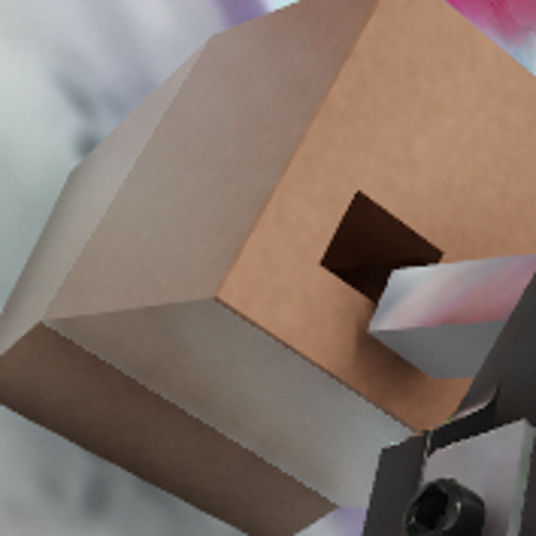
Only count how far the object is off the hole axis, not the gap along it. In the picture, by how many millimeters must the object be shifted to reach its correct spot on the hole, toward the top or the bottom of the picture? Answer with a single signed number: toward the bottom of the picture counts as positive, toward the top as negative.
-8.0 mm
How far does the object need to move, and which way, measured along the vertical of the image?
8.0 mm toward the top
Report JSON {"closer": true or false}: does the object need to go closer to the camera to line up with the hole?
{"closer": true}
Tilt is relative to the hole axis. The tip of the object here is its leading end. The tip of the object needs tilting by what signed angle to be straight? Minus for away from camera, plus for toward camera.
-8°
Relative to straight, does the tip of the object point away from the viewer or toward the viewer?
toward
